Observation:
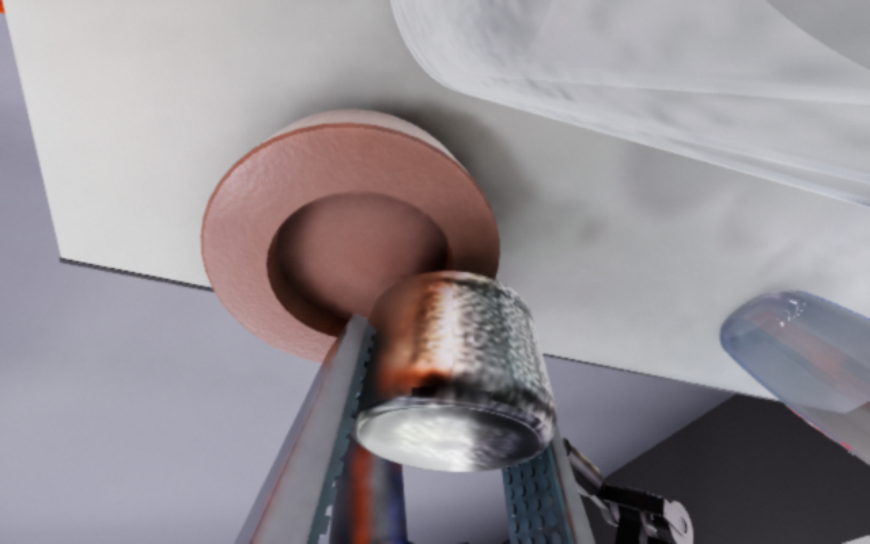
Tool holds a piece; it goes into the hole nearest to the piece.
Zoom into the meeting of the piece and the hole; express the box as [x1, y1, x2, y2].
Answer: [170, 0, 650, 480]
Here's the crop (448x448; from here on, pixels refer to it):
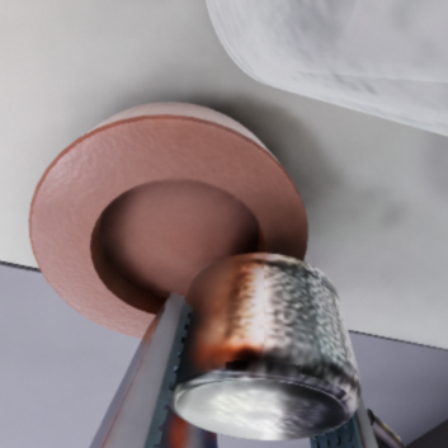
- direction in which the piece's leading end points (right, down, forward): [0.06, -0.66, 0.75]
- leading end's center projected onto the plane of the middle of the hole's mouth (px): [257, 293]
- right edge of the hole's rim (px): [265, 247]

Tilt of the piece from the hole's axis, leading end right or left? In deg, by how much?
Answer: right, 14°

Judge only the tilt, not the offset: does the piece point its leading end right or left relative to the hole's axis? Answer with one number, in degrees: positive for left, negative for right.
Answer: -14

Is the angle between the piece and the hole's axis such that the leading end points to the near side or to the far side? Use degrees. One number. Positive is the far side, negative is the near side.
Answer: -5

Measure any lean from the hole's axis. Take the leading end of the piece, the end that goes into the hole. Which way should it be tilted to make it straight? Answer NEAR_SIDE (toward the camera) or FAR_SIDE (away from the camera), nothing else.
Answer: FAR_SIDE
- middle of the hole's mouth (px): [183, 260]

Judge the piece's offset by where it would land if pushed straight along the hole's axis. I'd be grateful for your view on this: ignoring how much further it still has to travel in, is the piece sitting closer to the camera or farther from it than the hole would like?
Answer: farther

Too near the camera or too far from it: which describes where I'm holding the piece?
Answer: Too far from it.
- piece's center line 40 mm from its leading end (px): [259, 412]
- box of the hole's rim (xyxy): [90, 178, 264, 317]
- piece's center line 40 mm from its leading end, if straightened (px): [289, 404]
